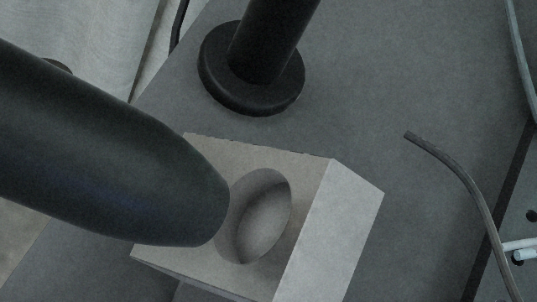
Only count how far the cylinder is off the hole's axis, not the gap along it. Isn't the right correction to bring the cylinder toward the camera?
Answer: Yes
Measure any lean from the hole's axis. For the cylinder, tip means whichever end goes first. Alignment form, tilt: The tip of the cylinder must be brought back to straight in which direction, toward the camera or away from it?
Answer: The tip must be brought back 2° away from the camera.
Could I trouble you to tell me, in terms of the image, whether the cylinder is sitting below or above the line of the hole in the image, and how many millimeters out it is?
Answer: Below, 6 mm
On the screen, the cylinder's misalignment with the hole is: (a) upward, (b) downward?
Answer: (b) downward
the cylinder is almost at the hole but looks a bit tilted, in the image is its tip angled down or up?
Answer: its tip is angled up.
